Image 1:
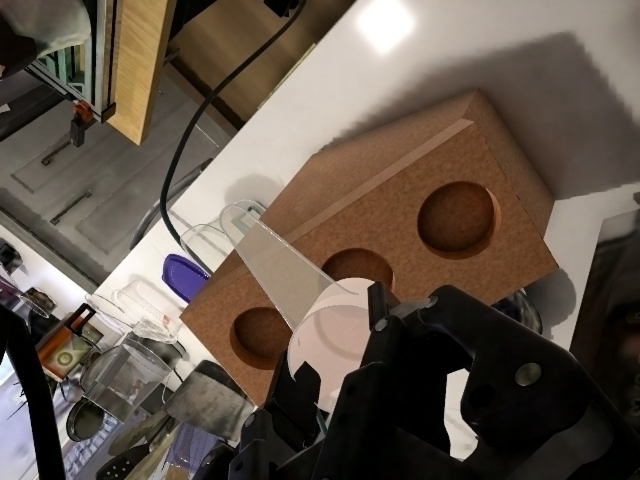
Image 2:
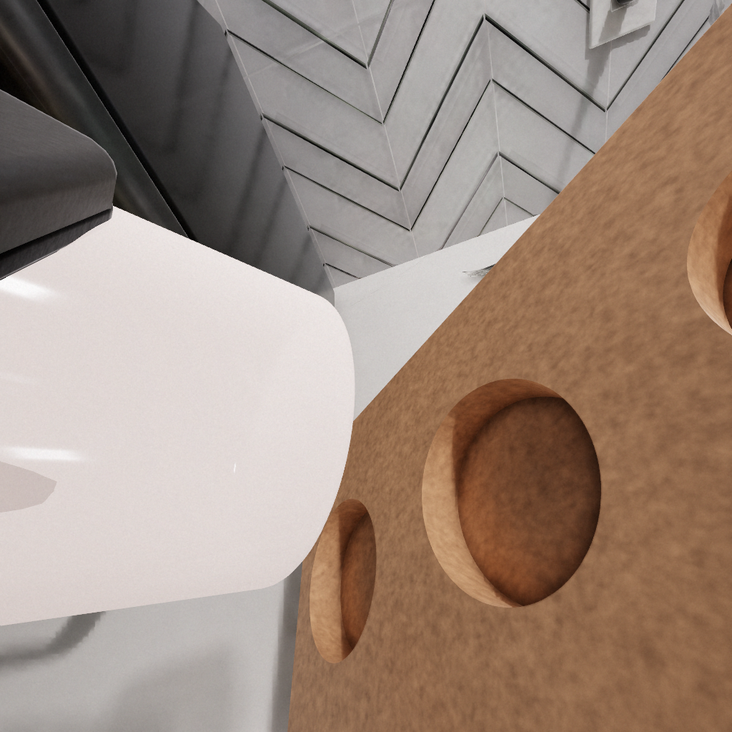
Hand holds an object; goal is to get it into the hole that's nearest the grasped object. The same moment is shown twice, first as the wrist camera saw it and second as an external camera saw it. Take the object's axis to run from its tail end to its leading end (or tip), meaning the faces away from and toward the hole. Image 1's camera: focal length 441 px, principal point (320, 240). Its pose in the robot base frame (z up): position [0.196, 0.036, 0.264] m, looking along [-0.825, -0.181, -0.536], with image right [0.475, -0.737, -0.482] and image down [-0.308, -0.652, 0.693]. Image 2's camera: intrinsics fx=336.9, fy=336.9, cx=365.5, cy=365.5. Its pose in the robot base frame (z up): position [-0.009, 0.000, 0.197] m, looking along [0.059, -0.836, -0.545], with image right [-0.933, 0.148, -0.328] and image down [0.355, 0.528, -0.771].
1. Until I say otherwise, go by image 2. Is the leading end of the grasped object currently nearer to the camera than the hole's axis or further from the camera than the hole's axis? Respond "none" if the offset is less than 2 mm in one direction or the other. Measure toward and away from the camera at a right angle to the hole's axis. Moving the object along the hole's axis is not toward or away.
none
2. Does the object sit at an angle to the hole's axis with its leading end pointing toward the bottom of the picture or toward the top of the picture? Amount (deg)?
Up, 7°
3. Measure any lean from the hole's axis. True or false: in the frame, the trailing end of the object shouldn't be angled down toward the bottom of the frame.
True
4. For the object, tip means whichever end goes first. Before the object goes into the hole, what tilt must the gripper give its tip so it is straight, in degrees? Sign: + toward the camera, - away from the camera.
+7°
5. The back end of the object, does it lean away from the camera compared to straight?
No
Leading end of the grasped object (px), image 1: (357, 318)
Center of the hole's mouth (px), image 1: (356, 284)
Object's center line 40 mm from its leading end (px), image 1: (348, 353)
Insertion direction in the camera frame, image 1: [0.06, -0.33, 0.94]
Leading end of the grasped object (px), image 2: (290, 428)
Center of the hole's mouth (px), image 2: (488, 477)
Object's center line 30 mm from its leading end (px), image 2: (57, 391)
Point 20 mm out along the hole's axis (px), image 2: (416, 454)
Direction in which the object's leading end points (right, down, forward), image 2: [0.82, 0.24, 0.51]
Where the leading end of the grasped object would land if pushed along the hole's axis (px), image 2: (488, 488)
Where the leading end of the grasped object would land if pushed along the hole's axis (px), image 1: (355, 280)
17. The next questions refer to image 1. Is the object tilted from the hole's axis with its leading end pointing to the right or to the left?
Right
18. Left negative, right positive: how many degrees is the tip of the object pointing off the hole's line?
6°
